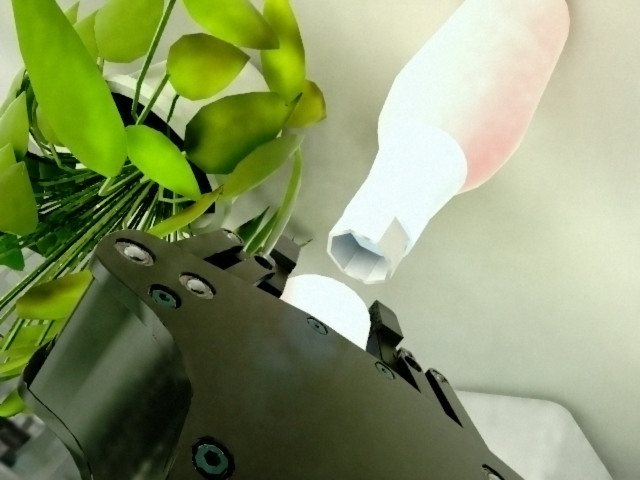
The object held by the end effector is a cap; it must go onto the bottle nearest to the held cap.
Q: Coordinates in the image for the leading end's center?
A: (318, 317)
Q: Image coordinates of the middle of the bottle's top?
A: (358, 258)
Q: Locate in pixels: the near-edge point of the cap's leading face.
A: (338, 281)
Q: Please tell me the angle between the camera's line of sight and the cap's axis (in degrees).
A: 44
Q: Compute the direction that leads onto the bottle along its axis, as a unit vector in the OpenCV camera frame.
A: [0.50, -0.65, 0.57]
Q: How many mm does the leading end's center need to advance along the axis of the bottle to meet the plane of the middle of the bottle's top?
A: 25.3 mm
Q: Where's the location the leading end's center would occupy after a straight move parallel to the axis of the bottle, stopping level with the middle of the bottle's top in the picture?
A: (358, 258)
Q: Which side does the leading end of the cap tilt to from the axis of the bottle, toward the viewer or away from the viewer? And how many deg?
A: 21 deg away
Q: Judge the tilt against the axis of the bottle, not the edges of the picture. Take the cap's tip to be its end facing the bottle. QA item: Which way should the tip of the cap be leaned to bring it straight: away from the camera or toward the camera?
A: The tip should be leaned 21° toward the camera.
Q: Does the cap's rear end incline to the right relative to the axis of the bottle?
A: yes
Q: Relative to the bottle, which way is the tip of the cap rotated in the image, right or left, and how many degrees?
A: Left, 9 degrees
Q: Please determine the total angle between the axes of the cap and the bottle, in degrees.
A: 23
